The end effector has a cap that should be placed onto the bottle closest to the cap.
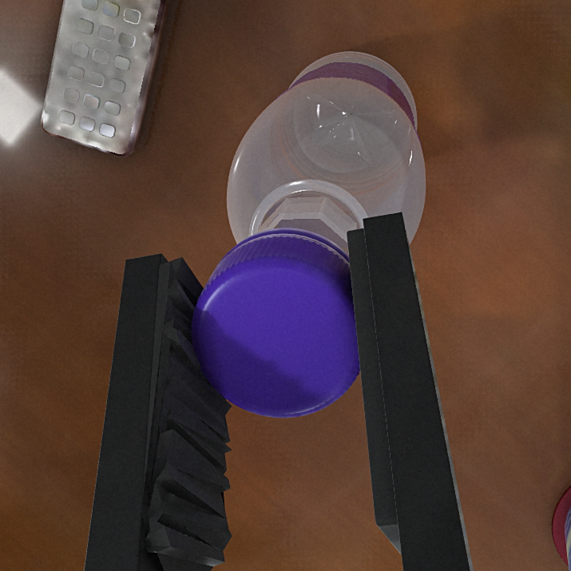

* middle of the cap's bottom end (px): [289, 302]
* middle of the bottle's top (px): [303, 262]
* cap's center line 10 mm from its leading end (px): [282, 326]
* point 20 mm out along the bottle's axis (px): [291, 297]
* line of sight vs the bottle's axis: 21°
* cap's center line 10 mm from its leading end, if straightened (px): [281, 325]
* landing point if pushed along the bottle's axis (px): [305, 252]
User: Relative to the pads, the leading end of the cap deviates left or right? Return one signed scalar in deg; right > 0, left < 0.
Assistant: 0
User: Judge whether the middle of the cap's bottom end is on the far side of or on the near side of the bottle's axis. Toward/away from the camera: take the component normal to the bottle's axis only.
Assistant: near side
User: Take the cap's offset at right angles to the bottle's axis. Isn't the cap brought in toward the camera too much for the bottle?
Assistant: Yes
